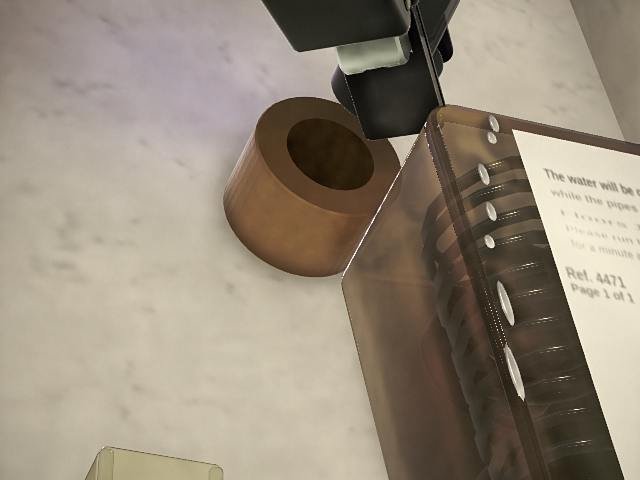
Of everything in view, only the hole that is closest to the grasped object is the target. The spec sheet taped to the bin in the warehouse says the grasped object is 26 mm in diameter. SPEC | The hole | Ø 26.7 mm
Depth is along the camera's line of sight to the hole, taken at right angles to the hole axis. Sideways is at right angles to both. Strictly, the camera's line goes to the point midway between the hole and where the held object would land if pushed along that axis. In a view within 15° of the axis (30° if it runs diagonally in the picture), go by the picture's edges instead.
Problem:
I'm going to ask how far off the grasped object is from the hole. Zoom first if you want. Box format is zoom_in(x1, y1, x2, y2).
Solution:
zoom_in(230, 0, 530, 300)
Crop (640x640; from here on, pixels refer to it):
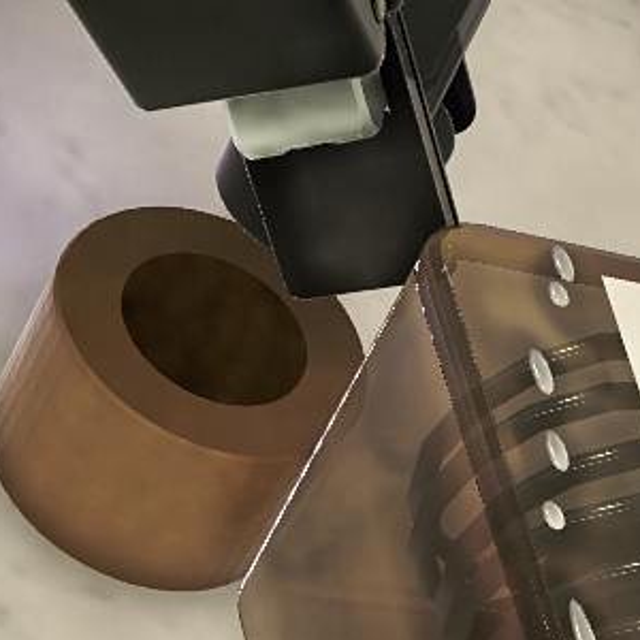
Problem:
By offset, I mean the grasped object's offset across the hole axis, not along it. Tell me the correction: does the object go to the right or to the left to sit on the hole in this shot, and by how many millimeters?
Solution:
To the left, 2.8 millimeters
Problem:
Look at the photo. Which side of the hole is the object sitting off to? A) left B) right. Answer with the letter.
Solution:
B
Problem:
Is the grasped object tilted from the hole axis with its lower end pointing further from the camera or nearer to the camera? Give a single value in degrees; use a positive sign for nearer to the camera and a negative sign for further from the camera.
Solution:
5
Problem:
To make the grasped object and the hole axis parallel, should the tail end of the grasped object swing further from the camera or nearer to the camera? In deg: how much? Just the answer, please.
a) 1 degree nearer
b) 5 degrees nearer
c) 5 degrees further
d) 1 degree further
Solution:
b
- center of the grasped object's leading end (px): [308, 207]
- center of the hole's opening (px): [214, 328]
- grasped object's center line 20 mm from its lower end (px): [370, 84]
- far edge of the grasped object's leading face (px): [336, 159]
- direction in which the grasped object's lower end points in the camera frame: [-0.35, 0.69, 0.63]
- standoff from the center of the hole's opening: 24.1 mm
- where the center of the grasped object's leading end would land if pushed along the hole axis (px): [236, 334]
